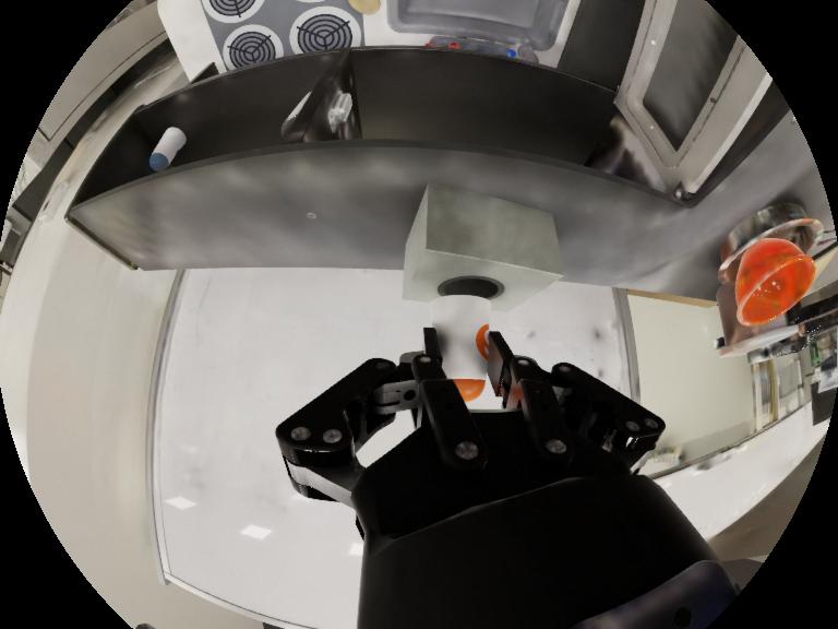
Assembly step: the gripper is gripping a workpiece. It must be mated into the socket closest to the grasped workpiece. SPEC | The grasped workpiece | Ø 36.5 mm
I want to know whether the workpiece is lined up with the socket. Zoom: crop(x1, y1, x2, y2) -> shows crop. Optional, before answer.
crop(330, 170, 560, 400)
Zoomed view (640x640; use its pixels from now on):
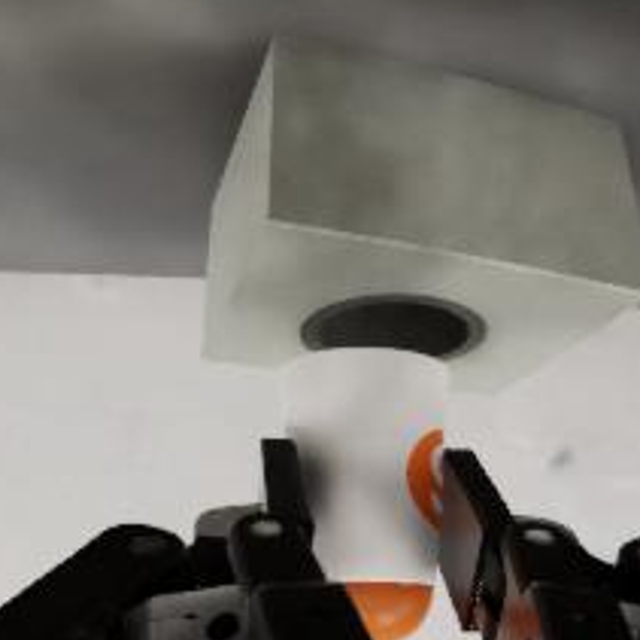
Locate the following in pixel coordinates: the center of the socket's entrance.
(393, 335)
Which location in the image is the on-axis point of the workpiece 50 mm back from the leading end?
(360, 612)
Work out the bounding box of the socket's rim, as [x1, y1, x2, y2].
[317, 302, 470, 362]
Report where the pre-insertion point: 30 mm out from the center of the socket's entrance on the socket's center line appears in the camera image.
(395, 455)
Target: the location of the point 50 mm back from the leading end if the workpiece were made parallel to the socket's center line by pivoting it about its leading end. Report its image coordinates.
(362, 611)
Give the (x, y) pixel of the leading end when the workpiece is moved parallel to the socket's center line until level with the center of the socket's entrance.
(364, 300)
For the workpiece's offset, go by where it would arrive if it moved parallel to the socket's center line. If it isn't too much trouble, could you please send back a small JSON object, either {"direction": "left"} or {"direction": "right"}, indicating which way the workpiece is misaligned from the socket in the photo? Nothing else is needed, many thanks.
{"direction": "left"}
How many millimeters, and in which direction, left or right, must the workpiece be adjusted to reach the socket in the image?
7 mm, right
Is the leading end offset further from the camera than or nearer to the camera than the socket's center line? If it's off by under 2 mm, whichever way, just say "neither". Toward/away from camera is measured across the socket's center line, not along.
nearer
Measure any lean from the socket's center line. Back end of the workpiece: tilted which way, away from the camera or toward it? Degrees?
Away from the camera, 4°
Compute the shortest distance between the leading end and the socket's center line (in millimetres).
21 mm
